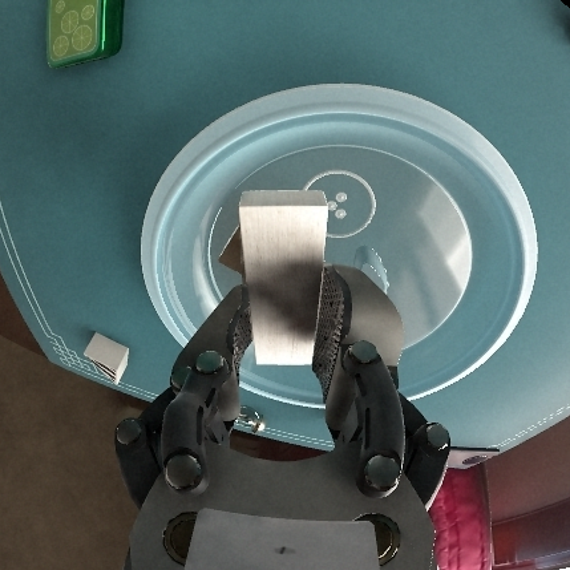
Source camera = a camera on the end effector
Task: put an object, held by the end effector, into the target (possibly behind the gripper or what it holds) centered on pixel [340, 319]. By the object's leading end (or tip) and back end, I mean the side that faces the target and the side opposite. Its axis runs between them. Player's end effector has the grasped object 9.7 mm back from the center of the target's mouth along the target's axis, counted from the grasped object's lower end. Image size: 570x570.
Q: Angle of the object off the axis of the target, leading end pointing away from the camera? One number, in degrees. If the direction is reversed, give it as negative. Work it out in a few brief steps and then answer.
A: If it were straight, the object would be seen about 41° from end-on
It's seen about 40° from end-on
Its back end leans 41 - 40 = 1° closer to the camera, so its leading end points farther from the camera
Final answer: 1
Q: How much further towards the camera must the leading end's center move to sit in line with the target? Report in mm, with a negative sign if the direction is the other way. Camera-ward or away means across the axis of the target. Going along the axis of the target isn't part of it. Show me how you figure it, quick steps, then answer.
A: Leading end at [283, 282], target at [340, 319]
Gap along the axis ≈ 9.7 mm
Pushed straight in, it lands at [286, 269]
Its miss has a component of 44.9 px closer to the camera
Scale that way ≈ 1.44 px/mm
Offset = 44.9 / 1.44 = 31.2 mm
Final answer: -31.2
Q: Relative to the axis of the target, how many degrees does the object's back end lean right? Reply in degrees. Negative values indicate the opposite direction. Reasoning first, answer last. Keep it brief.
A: Leading end at [283, 282]
10 mm back along its center line: [283, 297]
If it were straight, that would be at [280, 297]
The difference has a component of 3.0 px right
At about 2.3 px/mm, that's 3.0 / 2.3 = 1.3 mm
Its back end leans asin(1.3 / 10) = 7° that way, so its leading end points left
Final answer: 7
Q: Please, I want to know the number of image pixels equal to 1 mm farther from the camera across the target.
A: 1.3
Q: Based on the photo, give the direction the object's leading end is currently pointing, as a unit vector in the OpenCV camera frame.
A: [0.03, -0.73, 0.68]
